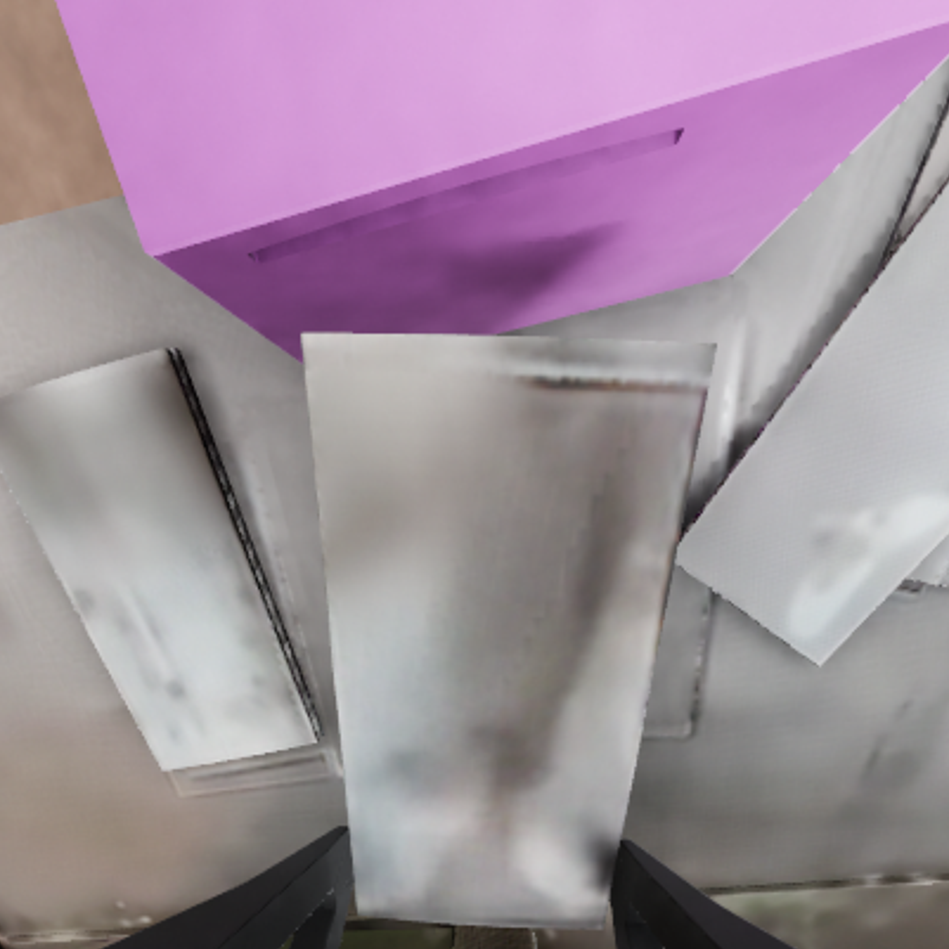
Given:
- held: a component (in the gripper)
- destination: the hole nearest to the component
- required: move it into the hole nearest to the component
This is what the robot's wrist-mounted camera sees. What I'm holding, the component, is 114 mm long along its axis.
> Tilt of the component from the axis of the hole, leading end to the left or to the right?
right
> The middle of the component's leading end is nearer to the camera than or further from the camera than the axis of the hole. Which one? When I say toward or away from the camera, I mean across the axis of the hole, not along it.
nearer
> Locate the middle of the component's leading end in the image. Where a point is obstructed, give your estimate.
[506, 339]
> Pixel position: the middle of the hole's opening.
[454, 197]
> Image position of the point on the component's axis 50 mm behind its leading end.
[491, 669]
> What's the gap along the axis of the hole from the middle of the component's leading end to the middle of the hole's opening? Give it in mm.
18 mm
